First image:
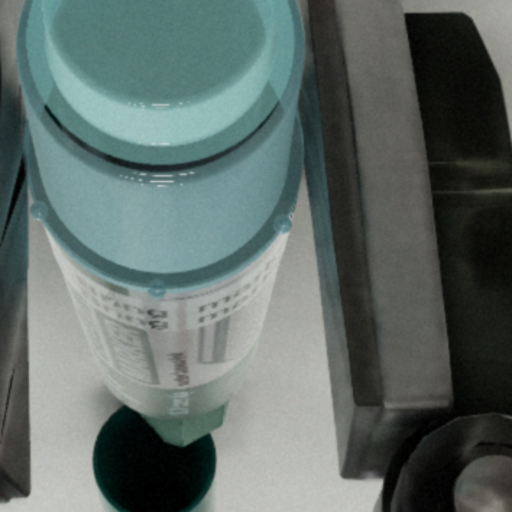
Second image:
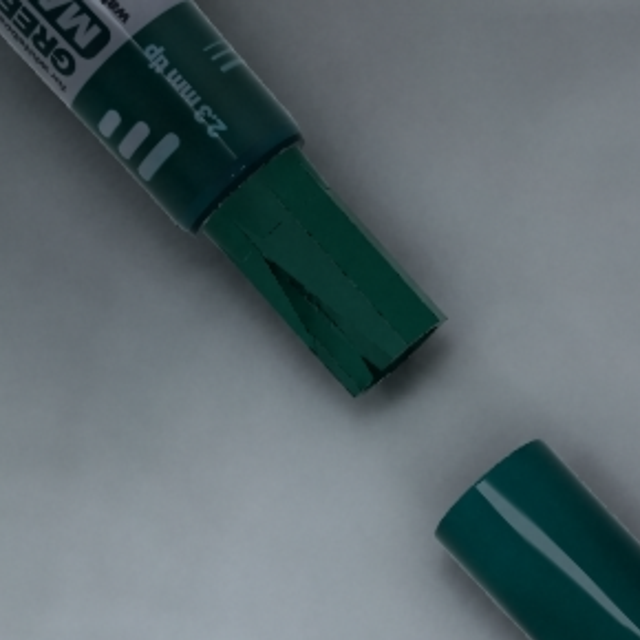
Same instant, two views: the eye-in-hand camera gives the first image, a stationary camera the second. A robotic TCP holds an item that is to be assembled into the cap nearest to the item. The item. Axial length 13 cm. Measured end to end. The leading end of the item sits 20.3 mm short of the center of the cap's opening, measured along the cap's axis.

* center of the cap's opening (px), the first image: [155, 458]
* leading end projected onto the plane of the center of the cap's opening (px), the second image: [510, 475]
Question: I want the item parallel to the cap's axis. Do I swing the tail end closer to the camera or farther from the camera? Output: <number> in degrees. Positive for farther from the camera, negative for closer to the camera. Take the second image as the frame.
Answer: 9
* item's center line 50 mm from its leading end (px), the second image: [138, 62]
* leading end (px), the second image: [400, 358]
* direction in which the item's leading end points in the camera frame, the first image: [0.04, 0.39, 0.92]
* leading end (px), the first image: [176, 387]
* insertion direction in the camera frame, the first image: [0.04, 0.53, 0.85]
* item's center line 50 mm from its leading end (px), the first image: [171, 296]
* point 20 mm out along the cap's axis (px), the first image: [151, 411]
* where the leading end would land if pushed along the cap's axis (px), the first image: [178, 436]
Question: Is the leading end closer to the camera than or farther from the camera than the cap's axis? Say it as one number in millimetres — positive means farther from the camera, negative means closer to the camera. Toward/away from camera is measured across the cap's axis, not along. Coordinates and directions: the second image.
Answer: 3.6
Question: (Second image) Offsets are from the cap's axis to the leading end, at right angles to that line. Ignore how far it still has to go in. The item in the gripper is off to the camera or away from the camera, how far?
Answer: Away from the camera, 3.6 mm.
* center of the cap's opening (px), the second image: [489, 487]
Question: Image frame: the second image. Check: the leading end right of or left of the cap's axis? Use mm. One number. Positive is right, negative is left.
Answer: 3.0
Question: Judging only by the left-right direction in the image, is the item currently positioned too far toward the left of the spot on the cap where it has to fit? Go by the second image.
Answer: No
